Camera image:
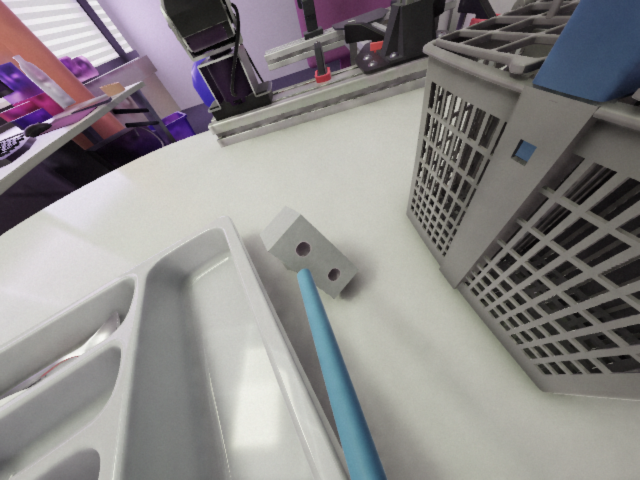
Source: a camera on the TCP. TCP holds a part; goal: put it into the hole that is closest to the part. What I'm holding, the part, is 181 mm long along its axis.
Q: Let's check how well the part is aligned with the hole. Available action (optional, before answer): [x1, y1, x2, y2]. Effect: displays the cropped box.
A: [240, 210, 350, 320]
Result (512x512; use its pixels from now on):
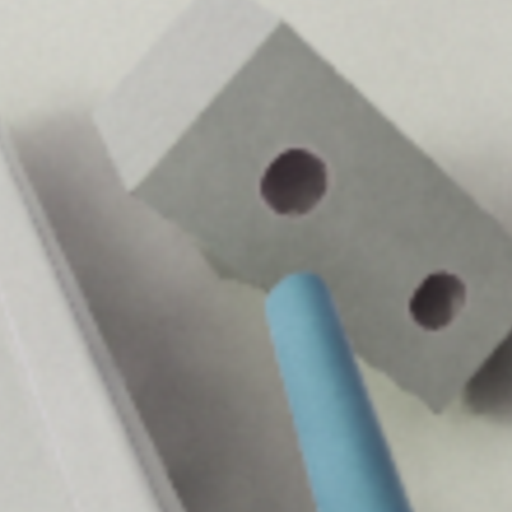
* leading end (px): (297, 298)
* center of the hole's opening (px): (295, 183)
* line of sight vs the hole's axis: 28°
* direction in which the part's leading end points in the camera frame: [-0.25, -0.39, 0.89]
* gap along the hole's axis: 15.0 mm
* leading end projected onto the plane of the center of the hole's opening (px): (259, 247)

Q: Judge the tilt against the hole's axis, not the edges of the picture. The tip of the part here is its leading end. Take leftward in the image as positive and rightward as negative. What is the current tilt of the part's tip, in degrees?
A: -9°

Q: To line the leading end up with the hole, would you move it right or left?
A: right

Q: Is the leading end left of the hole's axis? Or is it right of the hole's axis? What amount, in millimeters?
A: 5.2 mm left

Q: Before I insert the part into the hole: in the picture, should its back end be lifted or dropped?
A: Lifted

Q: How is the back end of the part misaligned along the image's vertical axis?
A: Tilted down

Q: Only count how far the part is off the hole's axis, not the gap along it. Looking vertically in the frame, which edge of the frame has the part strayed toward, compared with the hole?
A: The bottom edge
